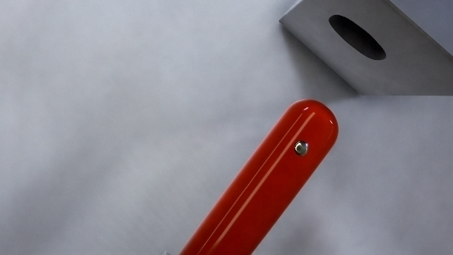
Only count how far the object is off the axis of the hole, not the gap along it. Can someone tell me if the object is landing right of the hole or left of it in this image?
It's landing right of it.
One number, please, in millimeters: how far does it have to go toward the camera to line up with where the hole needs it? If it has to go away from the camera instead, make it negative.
-3.9 mm
